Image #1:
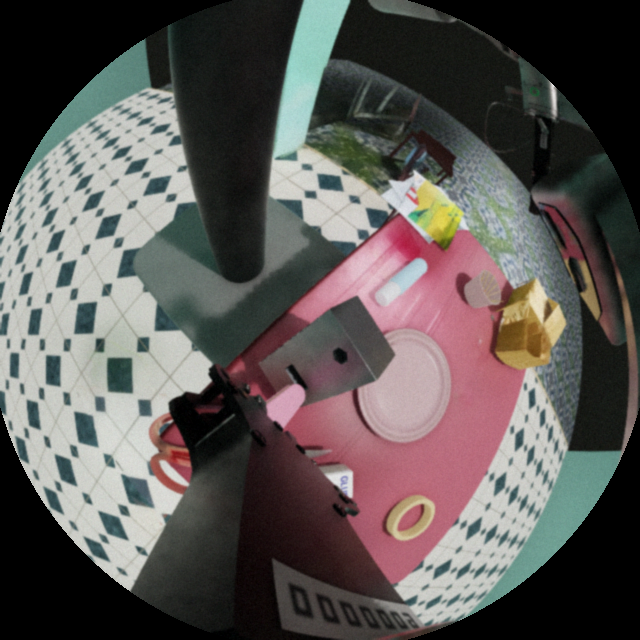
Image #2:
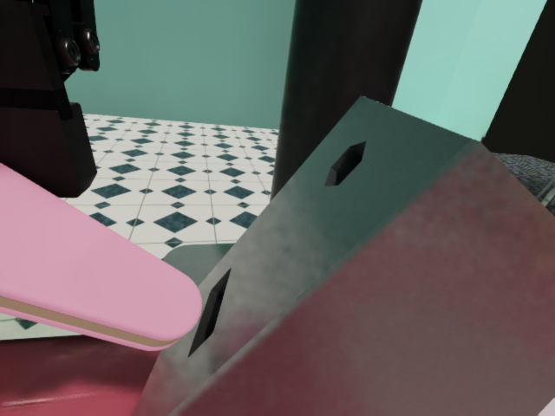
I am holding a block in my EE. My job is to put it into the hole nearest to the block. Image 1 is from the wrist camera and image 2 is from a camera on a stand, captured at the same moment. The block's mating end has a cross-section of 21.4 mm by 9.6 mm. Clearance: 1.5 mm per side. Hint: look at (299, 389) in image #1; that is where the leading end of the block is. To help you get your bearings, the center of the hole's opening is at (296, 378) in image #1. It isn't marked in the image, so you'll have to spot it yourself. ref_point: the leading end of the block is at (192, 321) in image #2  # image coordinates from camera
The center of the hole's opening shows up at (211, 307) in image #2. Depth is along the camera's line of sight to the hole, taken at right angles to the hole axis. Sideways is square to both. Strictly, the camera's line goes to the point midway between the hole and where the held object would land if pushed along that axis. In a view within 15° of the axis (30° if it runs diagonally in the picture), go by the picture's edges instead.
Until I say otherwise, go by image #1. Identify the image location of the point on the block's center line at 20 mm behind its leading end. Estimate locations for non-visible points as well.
(284, 403)

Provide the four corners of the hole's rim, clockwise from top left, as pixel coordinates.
(284, 368), (292, 363), (309, 389), (300, 392)

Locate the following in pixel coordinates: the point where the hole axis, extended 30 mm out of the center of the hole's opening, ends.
(270, 397)

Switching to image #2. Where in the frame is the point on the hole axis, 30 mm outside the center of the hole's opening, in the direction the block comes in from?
(111, 252)

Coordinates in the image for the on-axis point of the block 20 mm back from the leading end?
(114, 286)

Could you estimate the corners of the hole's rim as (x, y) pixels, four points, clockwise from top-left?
(231, 266), (213, 332), (186, 359), (210, 290)

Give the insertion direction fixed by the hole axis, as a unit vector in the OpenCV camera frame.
[0.79, 0.56, 0.25]

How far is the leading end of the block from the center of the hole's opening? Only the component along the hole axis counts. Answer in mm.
4 mm

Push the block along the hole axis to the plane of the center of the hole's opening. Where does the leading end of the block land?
(206, 329)

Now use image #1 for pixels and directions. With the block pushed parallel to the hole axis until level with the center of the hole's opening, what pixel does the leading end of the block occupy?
(303, 386)

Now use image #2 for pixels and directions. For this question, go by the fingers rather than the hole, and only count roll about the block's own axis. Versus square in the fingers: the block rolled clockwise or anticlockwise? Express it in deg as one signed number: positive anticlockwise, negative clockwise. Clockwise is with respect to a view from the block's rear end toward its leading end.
-10

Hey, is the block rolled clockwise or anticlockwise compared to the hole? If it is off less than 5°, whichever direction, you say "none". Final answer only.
Clockwise

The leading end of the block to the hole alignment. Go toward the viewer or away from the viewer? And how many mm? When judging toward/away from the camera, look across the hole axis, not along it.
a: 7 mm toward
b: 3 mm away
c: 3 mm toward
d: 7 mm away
d

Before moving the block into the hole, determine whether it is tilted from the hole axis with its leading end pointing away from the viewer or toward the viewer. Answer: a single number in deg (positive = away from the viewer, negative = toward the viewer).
5

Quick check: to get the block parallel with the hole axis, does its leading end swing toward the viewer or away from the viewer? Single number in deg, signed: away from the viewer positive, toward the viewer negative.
-5

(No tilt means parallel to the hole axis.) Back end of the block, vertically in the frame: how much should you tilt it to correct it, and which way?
3°, up

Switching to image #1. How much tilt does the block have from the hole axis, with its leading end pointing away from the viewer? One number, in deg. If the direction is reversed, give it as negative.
1

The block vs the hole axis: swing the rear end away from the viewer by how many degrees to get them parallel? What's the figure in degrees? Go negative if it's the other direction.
1

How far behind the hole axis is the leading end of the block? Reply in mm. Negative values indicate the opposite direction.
0
